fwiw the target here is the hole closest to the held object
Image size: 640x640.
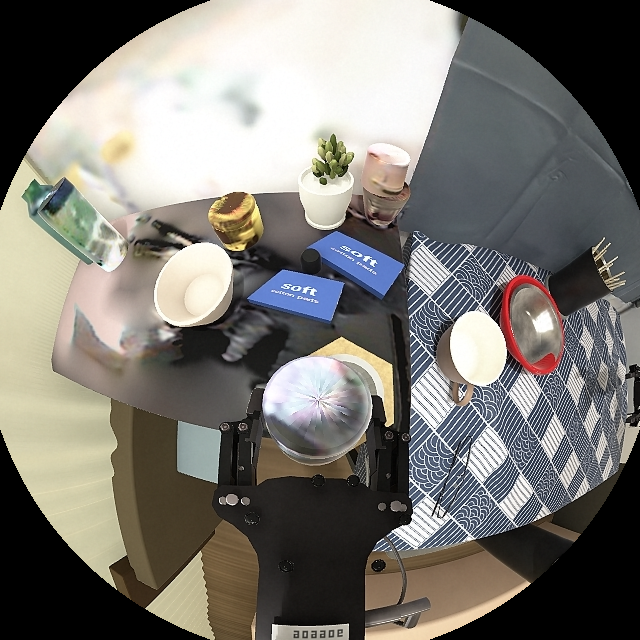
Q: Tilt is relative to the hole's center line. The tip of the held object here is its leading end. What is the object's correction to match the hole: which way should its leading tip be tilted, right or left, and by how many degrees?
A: Right, 4 degrees
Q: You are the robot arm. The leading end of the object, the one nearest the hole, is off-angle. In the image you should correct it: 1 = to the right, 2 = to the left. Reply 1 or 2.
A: 1
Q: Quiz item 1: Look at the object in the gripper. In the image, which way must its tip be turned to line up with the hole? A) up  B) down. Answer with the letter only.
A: A
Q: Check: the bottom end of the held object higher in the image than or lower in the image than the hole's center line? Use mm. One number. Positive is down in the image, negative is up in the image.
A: 21
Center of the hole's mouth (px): [342, 395]
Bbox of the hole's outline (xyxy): [306, 361, 376, 430]
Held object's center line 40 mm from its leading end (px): [317, 405]
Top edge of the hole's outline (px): [341, 361]
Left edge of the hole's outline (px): [306, 396]
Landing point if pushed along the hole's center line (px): [315, 419]
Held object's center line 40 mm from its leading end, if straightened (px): [311, 434]
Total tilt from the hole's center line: 24 degrees
